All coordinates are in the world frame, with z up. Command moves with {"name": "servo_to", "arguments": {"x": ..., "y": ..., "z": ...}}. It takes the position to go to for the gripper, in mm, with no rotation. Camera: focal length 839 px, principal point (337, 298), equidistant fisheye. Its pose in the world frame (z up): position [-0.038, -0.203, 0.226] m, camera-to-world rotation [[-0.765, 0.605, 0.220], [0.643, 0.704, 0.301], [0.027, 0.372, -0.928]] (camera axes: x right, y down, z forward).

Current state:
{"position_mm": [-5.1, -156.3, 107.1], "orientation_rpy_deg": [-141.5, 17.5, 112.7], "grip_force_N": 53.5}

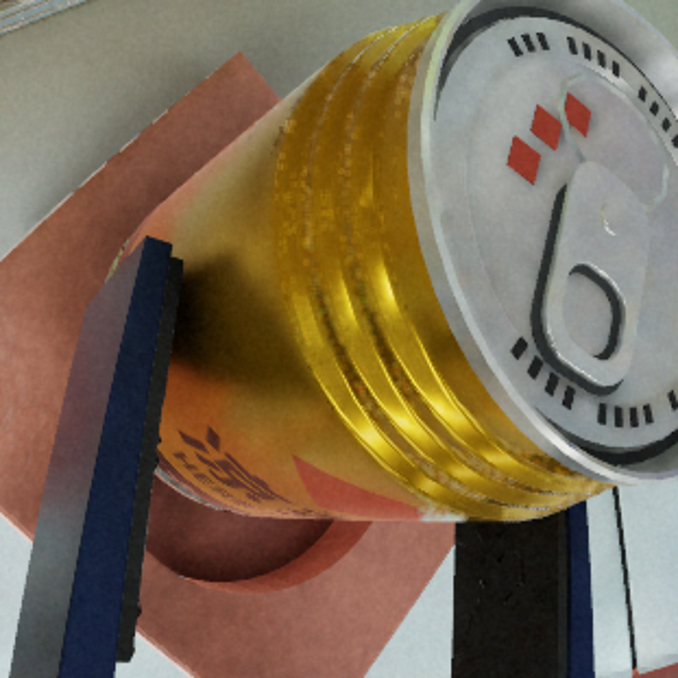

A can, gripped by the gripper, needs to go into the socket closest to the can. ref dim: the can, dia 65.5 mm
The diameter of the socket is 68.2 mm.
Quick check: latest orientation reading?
[-141.5, 17.5, 112.7]
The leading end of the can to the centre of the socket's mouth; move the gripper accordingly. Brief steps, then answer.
Now at [-5.1, -156.3, 107.1]
Move by [10.1, 12.5, 2.5]
x: -5.1 + 10.1 = 5.0
y: -156.3 + 12.5 = -143.8
z: 107.1 + 2.5 = 109.6
Final answer: {"name": "servo_to", "arguments": {"x": 5.0, "y": -143.8, "z": 109.6}}
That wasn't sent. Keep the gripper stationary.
{"name": "servo_to", "arguments": {"x": -5.1, "y": -156.3, "z": 107.1}}
